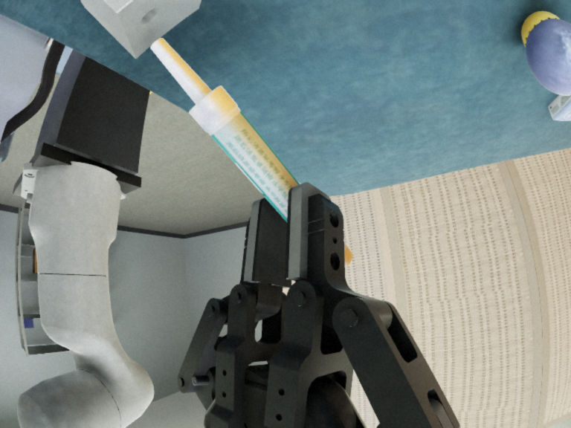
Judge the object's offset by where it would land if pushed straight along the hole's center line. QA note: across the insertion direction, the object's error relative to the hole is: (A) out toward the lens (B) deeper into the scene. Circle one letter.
B
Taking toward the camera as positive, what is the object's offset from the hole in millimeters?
-4 mm
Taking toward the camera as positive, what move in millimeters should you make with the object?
4 mm
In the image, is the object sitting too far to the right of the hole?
No
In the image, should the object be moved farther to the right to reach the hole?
Yes
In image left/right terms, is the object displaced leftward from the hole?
Yes
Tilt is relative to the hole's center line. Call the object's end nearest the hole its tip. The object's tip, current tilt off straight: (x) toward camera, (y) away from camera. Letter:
y
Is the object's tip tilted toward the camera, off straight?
No.
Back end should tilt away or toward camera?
away
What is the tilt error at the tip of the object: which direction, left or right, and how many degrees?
Right, 3°
